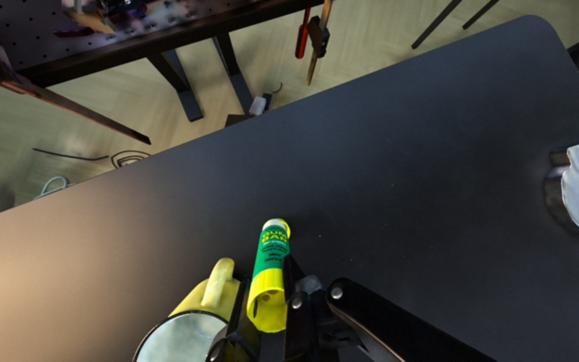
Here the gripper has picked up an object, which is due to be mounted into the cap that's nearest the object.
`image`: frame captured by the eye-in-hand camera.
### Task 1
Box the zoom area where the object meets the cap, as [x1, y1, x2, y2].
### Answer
[220, 180, 320, 280]
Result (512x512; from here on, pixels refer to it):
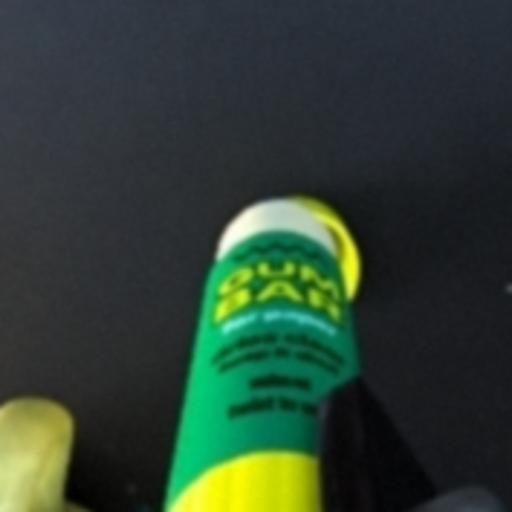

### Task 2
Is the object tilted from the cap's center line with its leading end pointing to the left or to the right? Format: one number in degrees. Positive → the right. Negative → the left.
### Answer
0

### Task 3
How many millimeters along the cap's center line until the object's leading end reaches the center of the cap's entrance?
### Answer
Hard to tell from nearly end-on: probably 0 to 24 mm. A look from the side would settle it.
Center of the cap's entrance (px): [299, 270]

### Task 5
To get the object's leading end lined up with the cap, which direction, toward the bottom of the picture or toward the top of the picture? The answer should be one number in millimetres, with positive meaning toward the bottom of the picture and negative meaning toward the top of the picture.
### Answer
9

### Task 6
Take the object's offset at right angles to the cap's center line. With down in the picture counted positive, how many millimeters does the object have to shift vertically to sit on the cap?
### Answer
9 mm
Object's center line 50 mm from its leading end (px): [275, 367]
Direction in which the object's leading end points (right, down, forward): [-0.08, -0.15, 0.99]
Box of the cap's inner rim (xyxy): [244, 215, 352, 326]
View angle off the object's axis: 24°

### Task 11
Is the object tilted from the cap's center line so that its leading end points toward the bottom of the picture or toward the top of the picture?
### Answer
Up
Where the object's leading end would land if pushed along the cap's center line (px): [277, 236]
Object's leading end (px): [277, 249]
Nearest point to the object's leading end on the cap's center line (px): [301, 286]
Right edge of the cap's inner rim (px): [353, 269]
